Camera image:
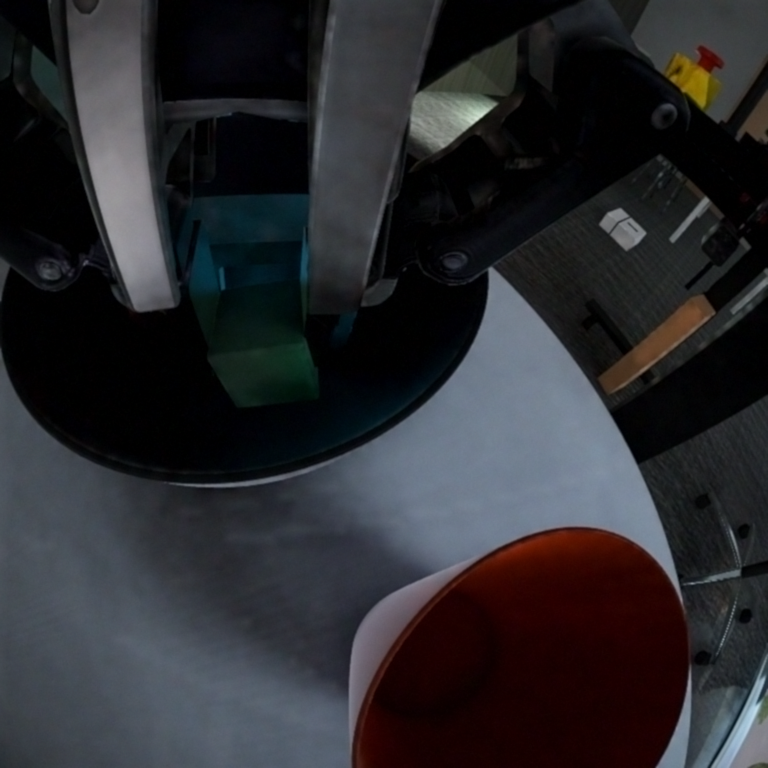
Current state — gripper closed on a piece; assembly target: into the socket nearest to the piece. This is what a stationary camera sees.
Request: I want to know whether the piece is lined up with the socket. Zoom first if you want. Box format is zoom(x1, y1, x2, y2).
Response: zoom(200, 220, 420, 440)
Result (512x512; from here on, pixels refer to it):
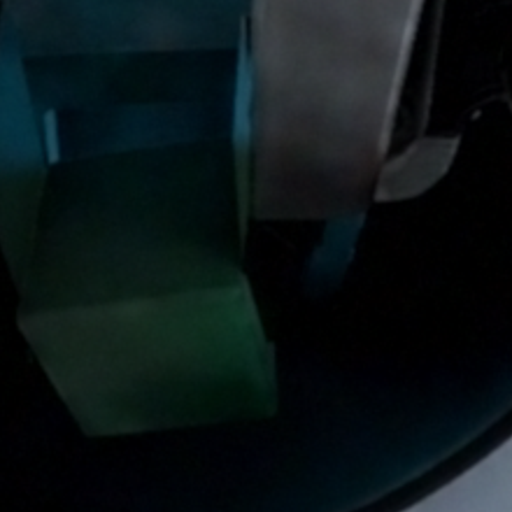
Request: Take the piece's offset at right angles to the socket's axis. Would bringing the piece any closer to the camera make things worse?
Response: No
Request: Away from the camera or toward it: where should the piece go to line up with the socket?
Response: Toward it
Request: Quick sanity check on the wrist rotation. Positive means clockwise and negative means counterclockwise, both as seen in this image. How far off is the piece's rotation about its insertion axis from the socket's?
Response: -14°
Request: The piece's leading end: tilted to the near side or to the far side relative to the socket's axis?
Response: far side
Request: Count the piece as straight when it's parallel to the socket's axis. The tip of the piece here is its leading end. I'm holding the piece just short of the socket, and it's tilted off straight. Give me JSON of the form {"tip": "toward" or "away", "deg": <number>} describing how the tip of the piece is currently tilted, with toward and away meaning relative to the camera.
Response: {"tip": "away", "deg": 7}
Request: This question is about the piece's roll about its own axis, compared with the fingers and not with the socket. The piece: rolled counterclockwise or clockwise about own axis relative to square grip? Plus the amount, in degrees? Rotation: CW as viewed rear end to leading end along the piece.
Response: counterclockwise, 12°
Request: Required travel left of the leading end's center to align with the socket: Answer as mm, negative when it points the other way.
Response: 0
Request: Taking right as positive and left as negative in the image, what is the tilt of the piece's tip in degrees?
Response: 7°
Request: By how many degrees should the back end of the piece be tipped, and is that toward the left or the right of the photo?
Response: 7°, toward the right.
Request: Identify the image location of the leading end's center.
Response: (164, 214)
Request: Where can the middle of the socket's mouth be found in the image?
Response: (159, 180)
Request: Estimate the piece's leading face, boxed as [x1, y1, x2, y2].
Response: [44, 128, 272, 287]
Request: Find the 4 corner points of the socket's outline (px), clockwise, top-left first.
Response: (43, 109), (280, 99), (254, 239), (60, 252)
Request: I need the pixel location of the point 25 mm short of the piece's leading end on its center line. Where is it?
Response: (154, 372)
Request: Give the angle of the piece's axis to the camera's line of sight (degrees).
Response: 46°
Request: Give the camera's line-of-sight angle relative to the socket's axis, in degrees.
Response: 49°
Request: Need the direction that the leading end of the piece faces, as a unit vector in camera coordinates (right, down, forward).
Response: [-0.13, -0.83, 0.54]
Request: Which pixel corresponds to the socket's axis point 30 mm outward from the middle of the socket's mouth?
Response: (180, 380)
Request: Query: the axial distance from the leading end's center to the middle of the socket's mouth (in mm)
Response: 5 mm
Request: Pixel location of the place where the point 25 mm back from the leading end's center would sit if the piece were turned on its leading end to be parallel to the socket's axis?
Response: (183, 382)
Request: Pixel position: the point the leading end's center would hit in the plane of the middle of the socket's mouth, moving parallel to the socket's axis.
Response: (162, 188)
